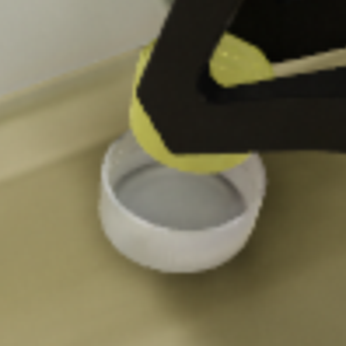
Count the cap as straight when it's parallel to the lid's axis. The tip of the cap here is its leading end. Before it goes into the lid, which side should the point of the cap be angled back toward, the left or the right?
It should be angled back toward the right.
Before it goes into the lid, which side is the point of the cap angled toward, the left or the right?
It's angled toward the left.
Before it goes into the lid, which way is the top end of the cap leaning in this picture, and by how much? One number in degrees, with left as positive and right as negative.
-3°
